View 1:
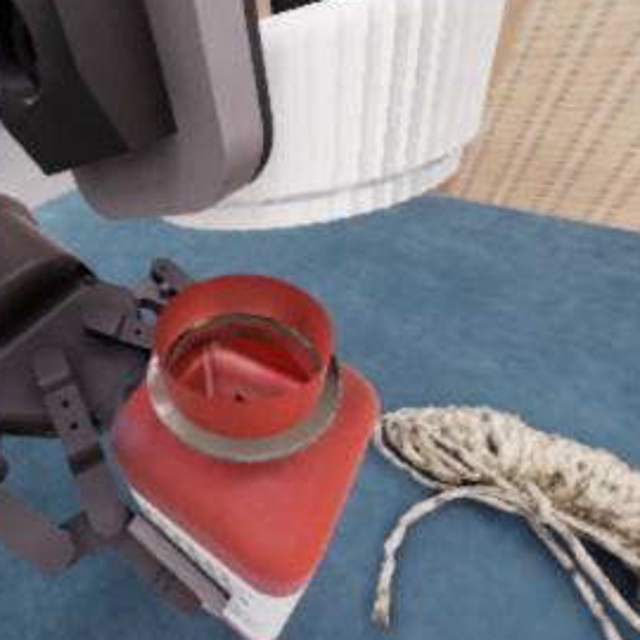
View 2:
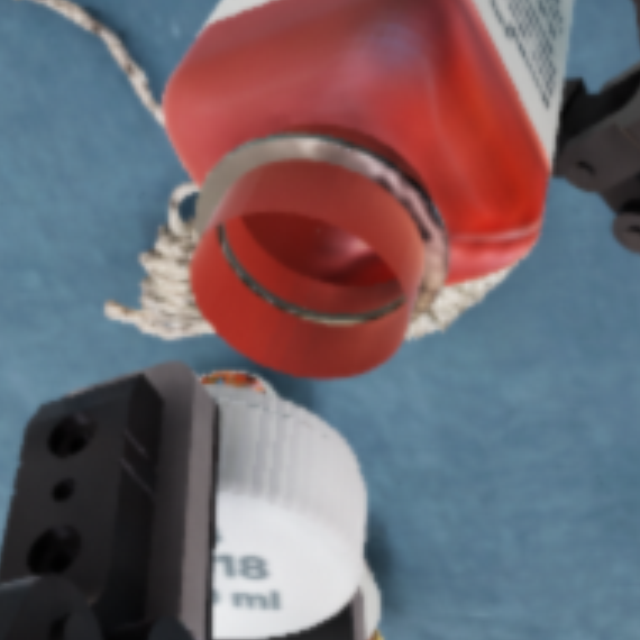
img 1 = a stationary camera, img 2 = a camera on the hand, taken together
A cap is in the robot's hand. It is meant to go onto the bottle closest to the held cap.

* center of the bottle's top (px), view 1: (238, 366)
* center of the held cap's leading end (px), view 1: (284, 179)
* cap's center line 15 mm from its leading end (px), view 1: (279, 54)
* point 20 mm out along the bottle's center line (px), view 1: (237, 301)
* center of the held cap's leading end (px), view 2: (221, 470)
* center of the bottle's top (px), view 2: (318, 246)
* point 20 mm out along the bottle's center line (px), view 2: (284, 332)
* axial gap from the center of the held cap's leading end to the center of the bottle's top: 42.6 mm
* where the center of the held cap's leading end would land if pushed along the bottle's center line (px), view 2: (302, 273)
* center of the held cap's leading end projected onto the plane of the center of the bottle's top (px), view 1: (270, 363)
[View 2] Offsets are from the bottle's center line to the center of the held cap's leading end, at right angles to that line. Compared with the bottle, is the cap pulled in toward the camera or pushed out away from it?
Pushed out
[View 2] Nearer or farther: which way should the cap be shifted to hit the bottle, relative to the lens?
Nearer
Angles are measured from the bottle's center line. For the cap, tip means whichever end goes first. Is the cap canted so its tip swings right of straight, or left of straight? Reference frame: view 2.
Left
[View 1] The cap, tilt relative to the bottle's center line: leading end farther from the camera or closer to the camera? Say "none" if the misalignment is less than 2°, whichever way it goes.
closer
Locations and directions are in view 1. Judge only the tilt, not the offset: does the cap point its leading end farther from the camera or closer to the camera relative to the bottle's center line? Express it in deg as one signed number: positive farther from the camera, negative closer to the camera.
-10
